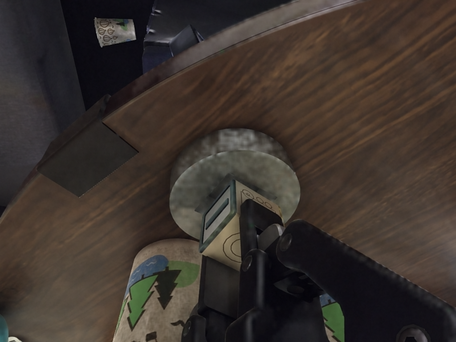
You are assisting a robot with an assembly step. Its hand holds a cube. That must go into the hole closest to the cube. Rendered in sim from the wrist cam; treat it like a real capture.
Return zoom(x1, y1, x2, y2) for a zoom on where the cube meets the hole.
zoom(160, 130, 310, 280)
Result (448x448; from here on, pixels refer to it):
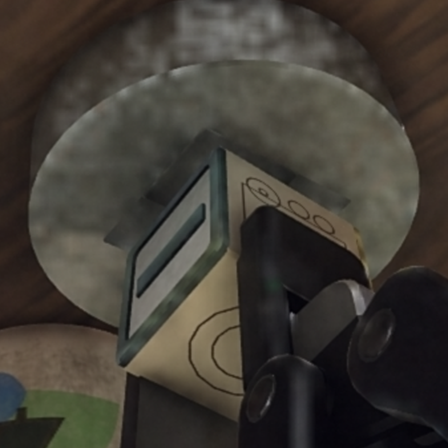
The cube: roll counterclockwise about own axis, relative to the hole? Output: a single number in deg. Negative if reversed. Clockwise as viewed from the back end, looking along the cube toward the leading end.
1
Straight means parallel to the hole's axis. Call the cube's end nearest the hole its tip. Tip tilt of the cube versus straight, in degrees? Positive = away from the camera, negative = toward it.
+11°
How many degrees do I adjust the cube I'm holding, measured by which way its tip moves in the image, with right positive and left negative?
-4°
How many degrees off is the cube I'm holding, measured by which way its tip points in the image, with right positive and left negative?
4°
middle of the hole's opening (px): [227, 220]
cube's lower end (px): [241, 240]
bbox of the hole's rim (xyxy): [101, 126, 352, 300]
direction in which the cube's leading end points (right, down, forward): [0.00, -0.49, 0.87]
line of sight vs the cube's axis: 37°
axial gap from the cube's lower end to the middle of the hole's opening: 6 mm
